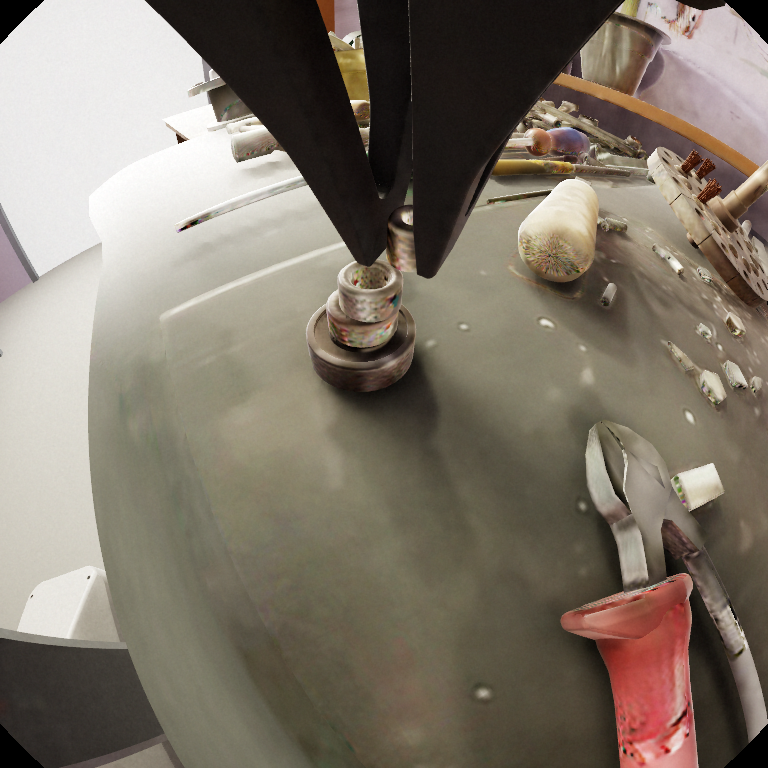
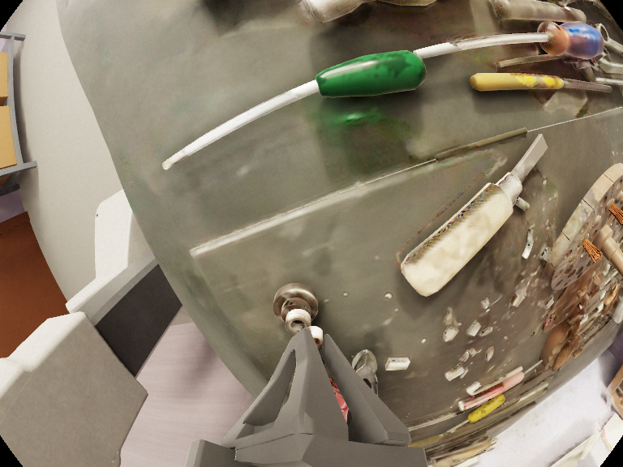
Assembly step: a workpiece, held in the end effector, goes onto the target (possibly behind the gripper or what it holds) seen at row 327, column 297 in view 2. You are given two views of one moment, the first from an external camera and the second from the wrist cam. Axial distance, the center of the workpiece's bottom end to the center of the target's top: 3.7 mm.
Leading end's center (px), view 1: [409, 257]
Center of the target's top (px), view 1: [370, 274]
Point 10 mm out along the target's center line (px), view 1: [369, 238]
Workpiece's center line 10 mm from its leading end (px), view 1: [412, 225]
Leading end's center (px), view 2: [313, 330]
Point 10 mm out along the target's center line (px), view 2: [296, 338]
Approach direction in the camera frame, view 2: [0.01, -0.35, 0.94]
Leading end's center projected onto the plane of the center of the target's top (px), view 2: [313, 327]
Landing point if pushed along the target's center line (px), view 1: [408, 270]
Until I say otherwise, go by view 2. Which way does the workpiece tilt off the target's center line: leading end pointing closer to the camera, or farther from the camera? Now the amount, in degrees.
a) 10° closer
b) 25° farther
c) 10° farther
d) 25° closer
a
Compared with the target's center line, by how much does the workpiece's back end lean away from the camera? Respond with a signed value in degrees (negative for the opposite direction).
10
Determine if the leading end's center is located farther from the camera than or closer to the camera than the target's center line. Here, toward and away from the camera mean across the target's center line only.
Closer
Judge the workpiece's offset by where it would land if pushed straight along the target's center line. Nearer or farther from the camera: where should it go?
farther
